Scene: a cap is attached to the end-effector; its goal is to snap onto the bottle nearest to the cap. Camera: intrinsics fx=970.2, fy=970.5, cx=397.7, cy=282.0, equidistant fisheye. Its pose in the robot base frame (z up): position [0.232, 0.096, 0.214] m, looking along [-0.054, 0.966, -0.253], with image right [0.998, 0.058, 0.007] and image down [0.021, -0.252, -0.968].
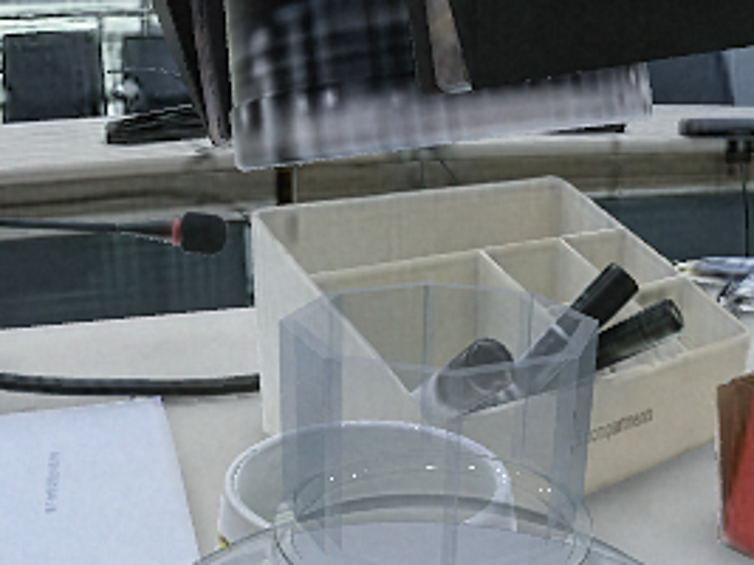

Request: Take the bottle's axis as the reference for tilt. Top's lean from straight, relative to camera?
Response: 7° away from the camera.
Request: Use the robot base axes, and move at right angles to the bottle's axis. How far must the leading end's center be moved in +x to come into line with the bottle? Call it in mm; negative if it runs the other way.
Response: 0.0
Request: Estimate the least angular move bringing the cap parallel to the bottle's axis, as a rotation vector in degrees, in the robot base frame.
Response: [6, 8, 0]
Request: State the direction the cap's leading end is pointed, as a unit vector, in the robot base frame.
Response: [0.14, -0.11, -0.98]
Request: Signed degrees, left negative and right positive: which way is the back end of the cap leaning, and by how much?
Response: -8°
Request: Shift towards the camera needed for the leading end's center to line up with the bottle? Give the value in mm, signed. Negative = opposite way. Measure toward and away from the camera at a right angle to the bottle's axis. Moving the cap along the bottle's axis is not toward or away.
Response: -2.1
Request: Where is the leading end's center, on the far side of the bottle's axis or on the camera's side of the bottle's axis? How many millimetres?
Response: camera's side, 2.1 mm
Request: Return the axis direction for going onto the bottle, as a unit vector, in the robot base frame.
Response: [0.00, 0.00, -1.00]
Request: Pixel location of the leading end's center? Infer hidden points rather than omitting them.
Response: (445, 143)
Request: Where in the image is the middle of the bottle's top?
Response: (442, 319)
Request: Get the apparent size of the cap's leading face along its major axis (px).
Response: 420 px
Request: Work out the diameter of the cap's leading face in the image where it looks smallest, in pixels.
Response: 3 px
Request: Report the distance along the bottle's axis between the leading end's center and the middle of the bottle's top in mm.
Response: 14.7 mm
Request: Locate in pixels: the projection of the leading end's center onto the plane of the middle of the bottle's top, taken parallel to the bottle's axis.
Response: (442, 327)
